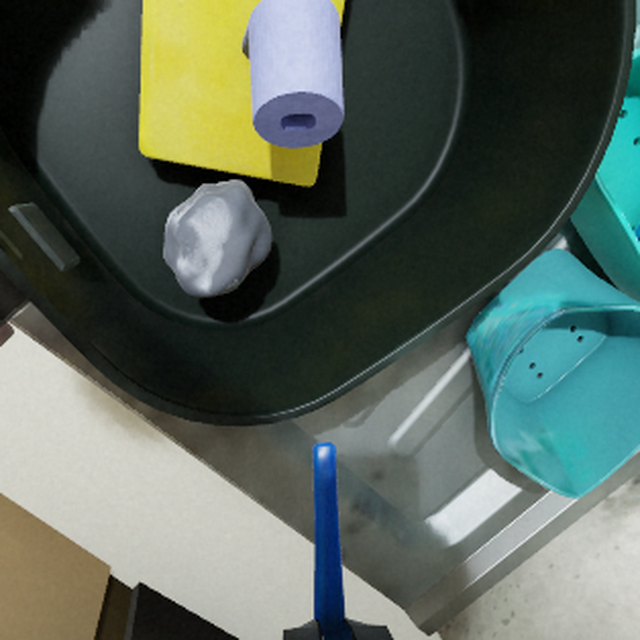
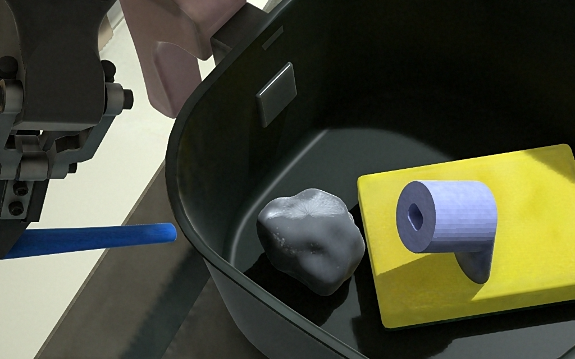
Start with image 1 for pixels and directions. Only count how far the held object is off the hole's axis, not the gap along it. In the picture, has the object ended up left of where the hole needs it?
No
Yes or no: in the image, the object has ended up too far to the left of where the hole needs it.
No
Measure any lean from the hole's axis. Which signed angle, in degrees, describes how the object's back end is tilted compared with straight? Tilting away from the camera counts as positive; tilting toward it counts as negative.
+5°
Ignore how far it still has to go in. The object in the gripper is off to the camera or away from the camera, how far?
Away from the camera, 3.6 mm.
